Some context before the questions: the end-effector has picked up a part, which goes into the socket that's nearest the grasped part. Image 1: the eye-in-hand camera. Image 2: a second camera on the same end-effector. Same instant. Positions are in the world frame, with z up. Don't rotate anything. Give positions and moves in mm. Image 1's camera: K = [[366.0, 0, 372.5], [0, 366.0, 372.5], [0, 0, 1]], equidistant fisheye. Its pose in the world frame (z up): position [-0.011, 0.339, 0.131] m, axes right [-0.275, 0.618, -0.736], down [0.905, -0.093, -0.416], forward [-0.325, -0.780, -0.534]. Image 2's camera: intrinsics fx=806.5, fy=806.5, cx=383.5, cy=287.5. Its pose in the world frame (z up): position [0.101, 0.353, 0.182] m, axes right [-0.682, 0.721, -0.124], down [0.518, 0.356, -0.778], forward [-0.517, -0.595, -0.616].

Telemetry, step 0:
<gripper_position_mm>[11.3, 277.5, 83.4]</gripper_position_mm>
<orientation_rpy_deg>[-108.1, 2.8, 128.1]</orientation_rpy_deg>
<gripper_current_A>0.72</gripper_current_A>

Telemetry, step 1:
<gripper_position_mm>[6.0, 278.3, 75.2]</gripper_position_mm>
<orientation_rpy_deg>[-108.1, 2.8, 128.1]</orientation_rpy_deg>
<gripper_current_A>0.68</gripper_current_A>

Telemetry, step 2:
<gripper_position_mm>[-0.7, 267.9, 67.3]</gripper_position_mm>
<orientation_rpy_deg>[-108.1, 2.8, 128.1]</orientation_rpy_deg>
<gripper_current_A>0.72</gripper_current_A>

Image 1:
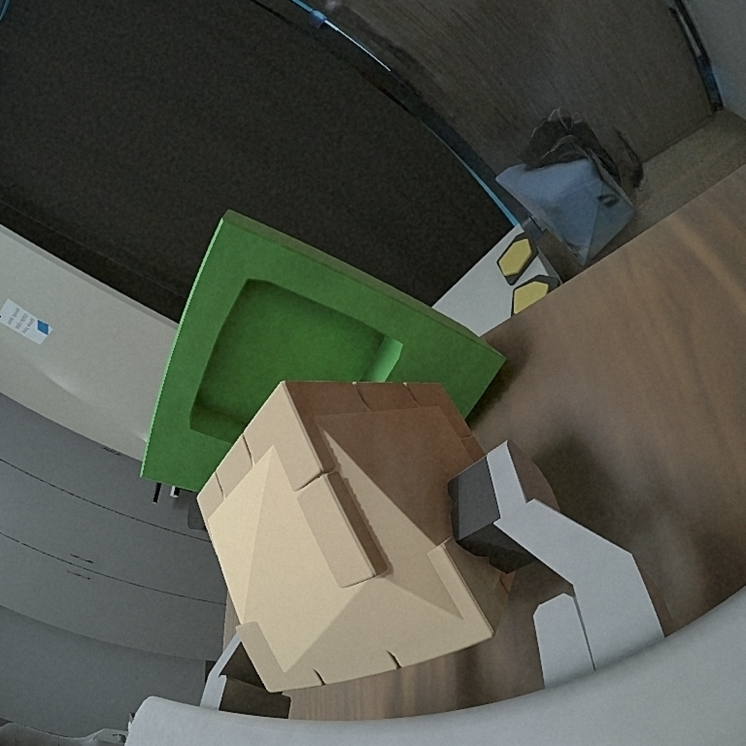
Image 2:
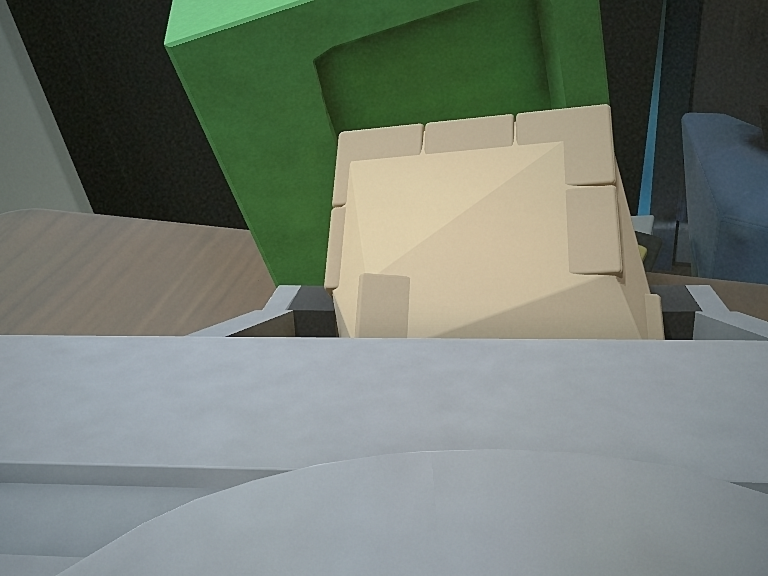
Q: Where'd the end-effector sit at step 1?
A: [6.0, 278.3, 75.2]

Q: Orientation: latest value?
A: [-108.1, 2.8, 128.1]

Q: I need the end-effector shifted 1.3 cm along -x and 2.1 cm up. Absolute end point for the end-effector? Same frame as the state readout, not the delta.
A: [-13.7, 267.9, 88.3]
